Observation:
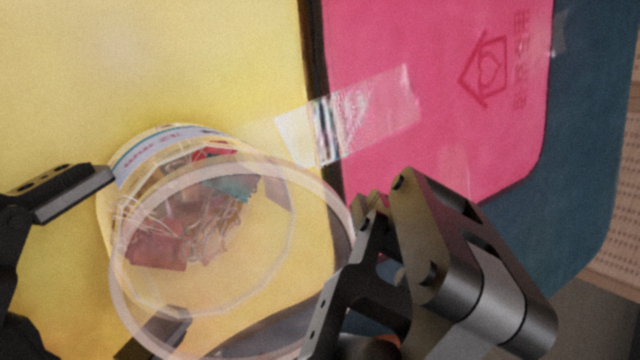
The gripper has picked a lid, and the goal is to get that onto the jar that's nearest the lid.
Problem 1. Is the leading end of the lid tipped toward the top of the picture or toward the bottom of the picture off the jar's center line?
Up
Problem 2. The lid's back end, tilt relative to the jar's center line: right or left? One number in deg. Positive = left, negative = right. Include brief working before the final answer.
Leading end at (243, 266)
10 mm back along its center line: (244, 280)
If it were straight, that would be at (253, 276)
The difference has a component of 8.7 px left
At about 2.44 px/mm, that's 8.7 / 2.44 = 3.6 mm
Its back end leans asin(3.6 / 10) = 21° that way, so its leading end points right
Answer: 21
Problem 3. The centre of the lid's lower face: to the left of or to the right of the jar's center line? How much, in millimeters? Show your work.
Leading end at (243, 266), jar at (215, 234)
Gap along the axis ≈ 37.2 mm
Pushed straight on, it lands at (213, 234)
Its miss has a component of 1.9 px left
Scale that way ≈ 2.03 px/mm
Offset = 1.9 / 2.03 = 0.9 mm
Answer: 0.9 mm left
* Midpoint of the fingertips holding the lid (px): (322, 284)
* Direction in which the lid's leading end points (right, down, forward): [-0.21, -0.36, 0.91]
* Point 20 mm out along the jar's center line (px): (230, 250)
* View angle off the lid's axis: 33°
